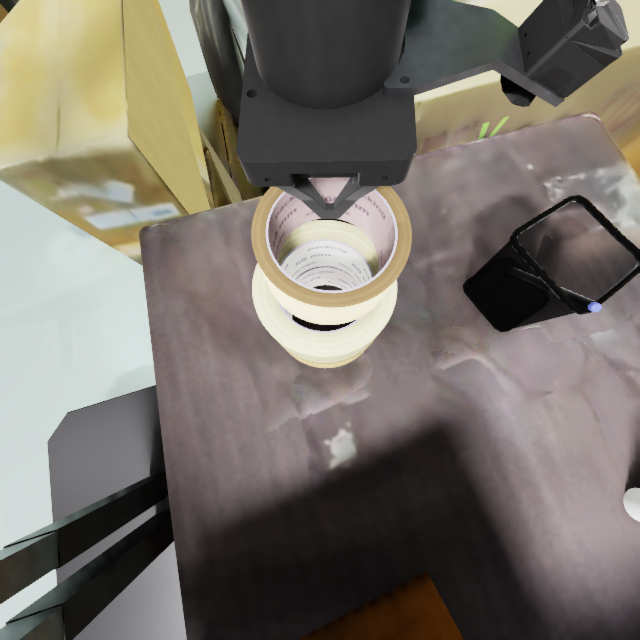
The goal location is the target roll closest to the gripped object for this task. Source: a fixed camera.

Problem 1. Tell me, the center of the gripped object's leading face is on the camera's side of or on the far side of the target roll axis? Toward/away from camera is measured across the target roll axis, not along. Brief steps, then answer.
Lower end at (328,262), target roll at (324,284)
Gap along the axis ≈ 7.7 mm
Pushed straight on, it lands at (328,267)
Its miss has a component of 16.7 px away from the camera
Scale that way ≈ 1.2 px/mm
Offset = 16.7 / 1.2 = 13.9 mm
Answer: Far side
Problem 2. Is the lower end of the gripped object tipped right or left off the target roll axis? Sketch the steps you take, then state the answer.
Lower end at (328,262)
30 mm back along its center line: (330,243)
If it were straight, that would be at (328,243)
The difference has a component of 1.9 px right
At about 1.53 px/mm, that's 1.9 / 1.53 = 1.2 mm
Its upper end leans asin(1.2 / 30) = 2° that way, so its lower end points left
Answer: Left
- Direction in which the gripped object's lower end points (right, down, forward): [-0.01, 0.23, 0.97]
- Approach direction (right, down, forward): [0.03, 0.24, 0.97]
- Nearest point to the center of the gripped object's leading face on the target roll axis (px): (324,280)
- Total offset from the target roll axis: 14.3 mm
